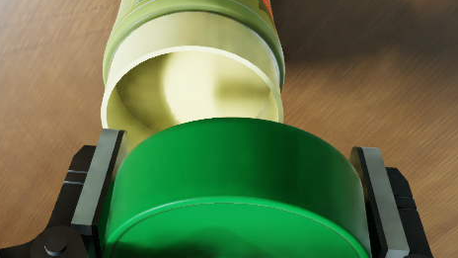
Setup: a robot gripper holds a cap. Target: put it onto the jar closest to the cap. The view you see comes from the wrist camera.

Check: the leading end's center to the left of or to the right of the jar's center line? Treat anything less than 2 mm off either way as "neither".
right
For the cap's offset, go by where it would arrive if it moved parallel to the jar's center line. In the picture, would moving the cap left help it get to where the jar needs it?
Yes
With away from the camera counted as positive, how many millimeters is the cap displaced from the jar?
-3 mm
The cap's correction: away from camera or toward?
Away from the camera.
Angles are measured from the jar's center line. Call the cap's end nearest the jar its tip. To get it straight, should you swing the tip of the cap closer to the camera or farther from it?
farther
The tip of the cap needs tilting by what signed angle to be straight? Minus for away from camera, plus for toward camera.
-4.7°
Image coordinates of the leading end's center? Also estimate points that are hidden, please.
x=236, y=202
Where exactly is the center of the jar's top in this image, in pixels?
x=192, y=121
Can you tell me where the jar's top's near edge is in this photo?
x=189, y=45
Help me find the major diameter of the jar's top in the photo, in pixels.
182
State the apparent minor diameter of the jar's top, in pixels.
136
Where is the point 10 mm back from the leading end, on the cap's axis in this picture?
x=235, y=233
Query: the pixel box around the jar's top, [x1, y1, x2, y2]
[100, 47, 282, 182]
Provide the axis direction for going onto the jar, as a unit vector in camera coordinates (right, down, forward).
[0.02, -0.61, 0.80]
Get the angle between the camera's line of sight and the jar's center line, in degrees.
41.7
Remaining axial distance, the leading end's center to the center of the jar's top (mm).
37 mm
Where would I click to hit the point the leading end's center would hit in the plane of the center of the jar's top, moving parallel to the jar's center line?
x=231, y=115
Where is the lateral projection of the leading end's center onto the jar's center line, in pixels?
x=189, y=208
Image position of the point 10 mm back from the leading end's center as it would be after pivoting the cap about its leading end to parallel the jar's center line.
x=237, y=231
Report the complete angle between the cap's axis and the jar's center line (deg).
5.9
